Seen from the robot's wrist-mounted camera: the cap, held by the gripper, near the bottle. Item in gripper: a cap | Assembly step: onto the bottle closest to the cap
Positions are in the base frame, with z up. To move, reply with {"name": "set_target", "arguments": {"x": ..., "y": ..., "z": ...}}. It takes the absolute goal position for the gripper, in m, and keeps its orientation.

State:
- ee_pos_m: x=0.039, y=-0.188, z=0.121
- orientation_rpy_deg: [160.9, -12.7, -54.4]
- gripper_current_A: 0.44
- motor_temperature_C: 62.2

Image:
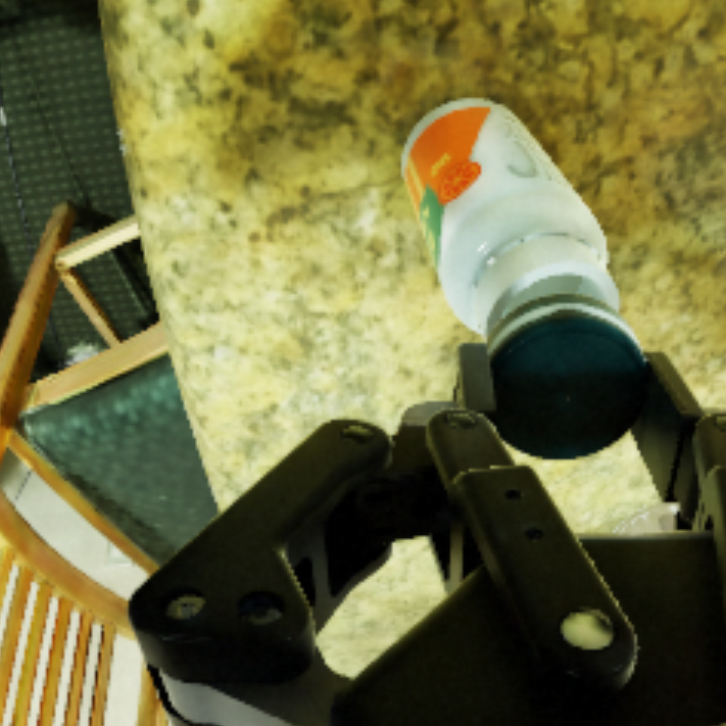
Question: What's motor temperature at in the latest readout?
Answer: 62.2 C
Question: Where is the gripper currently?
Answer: x=0.039, y=-0.188, z=0.121
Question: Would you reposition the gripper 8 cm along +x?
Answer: {"name": "set_target", "arguments": {"x": 0.119, "y": -0.188, "z": 0.121}}
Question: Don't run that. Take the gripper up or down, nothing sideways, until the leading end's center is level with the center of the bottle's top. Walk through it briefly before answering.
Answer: Now at x=0.039, y=-0.188, z=0.121
Move by x=0.000, y=0.000, z=-0.016
x: 0.039 + 0.000 = 0.039
y: -0.188 + 0.000 = -0.188
z: 0.121 - 0.016 = 0.105
=> {"name": "set_target", "arguments": {"x": 0.039, "y": -0.188, "z": 0.105}}
